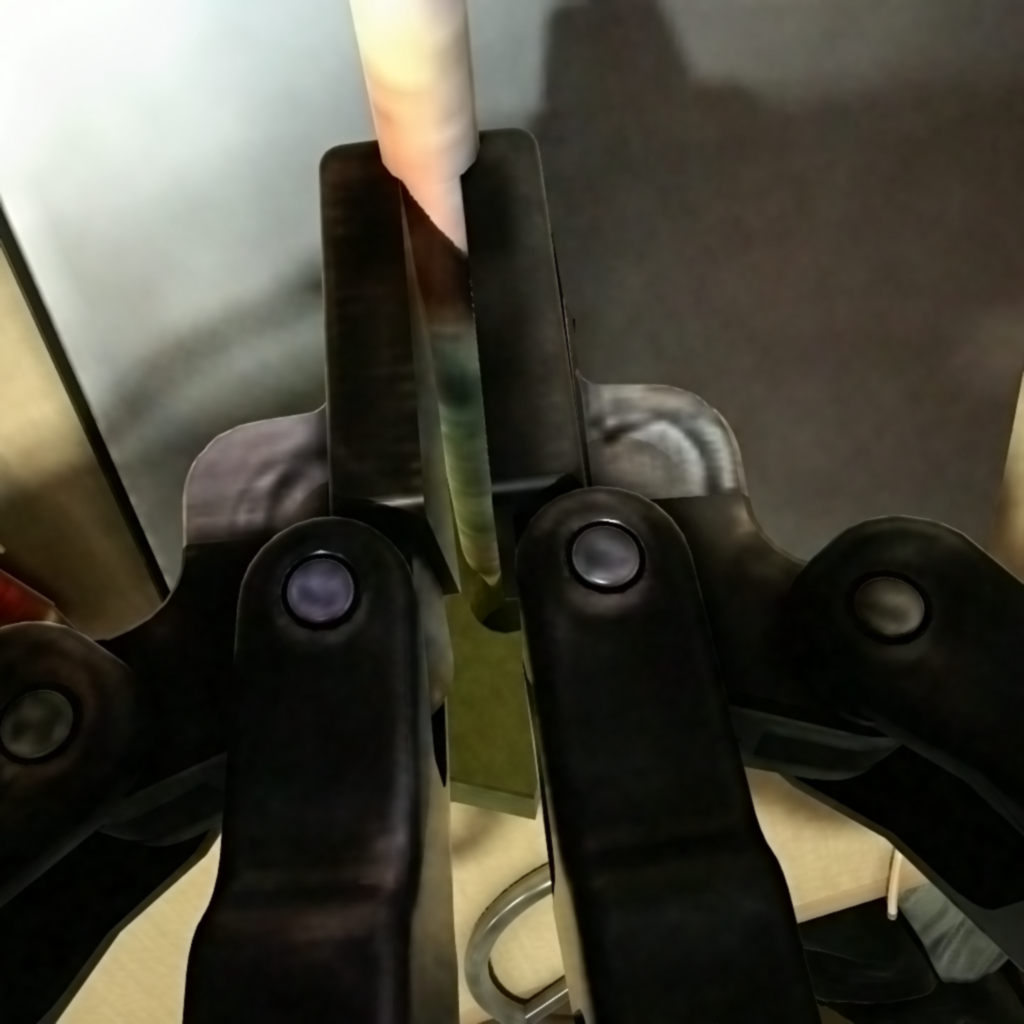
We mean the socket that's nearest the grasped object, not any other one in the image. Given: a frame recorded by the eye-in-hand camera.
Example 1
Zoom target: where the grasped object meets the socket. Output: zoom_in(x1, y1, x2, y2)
zoom_in(400, 510, 600, 710)
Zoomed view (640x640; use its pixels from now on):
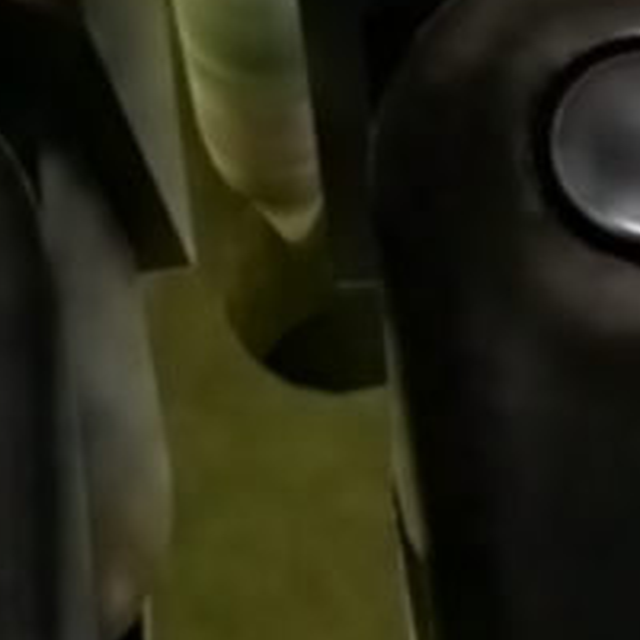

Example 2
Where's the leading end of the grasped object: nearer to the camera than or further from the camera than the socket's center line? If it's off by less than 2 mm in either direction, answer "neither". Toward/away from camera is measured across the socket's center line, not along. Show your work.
Leading end at (294, 231), socket at (340, 275)
Gap along the axis ≈ 0.1 mm
Pushed straight in, it lands at (294, 231)
Its miss has a component of 49.6 px further from the camera
Scale that way ≈ 16.99 px/mm
Offset = 49.6 / 16.99 = 2.9 mm
Answer: Further

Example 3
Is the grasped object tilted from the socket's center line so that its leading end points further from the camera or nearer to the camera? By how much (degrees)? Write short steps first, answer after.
If it were straight, the grasped object would be seen about 17° from end-on
It's seen about 20° from end-on
Its back end leans 20 - 17 = 3° further from the camera, so its leading end points nearer to the camera
Answer: Nearer, 3°
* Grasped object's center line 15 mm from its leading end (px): (281, 134)
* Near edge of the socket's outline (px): (354, 393)
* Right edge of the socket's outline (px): (460, 260)
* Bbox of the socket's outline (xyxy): [218, 160, 461, 394]
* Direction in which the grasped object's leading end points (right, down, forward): [0.03, 0.40, 0.92]
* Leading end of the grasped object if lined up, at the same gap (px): (340, 275)
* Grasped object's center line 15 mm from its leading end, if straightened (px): (282, 147)
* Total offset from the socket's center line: 3.7 mm
